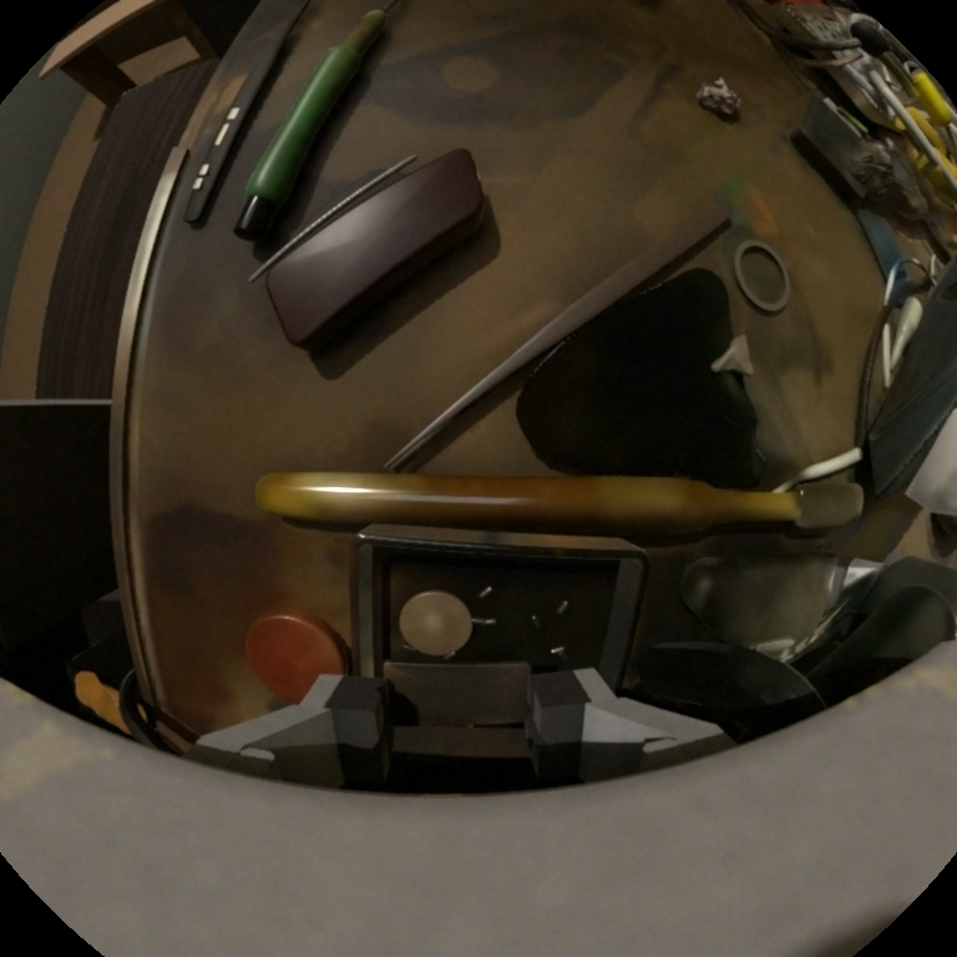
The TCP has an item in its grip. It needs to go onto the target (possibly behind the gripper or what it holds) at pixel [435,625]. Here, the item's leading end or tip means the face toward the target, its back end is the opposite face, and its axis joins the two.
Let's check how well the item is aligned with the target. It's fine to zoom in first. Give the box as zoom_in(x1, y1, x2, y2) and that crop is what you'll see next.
zoom_in(400, 520, 620, 740)
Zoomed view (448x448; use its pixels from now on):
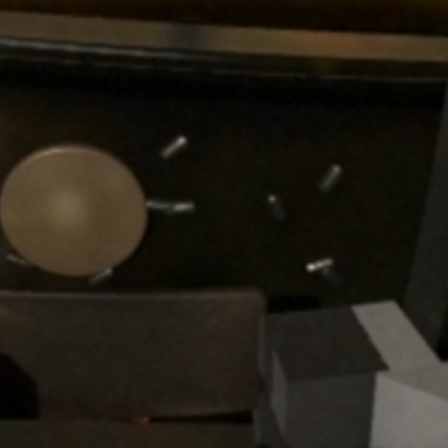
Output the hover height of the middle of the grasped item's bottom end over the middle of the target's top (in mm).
27 mm
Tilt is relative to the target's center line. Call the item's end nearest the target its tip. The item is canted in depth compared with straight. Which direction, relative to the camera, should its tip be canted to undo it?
Toward the camera
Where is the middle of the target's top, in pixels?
(72, 215)
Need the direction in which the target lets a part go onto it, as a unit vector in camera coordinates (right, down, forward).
[-0.03, -0.14, 0.99]
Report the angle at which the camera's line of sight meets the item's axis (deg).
29 degrees
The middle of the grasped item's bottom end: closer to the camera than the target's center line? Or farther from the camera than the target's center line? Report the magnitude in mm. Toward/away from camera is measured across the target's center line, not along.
Farther, 2 mm
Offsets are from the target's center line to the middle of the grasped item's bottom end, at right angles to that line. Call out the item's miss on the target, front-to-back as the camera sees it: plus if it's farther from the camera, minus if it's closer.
+2 mm
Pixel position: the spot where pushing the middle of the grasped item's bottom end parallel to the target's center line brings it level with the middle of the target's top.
(121, 228)
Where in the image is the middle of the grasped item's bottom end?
(119, 348)
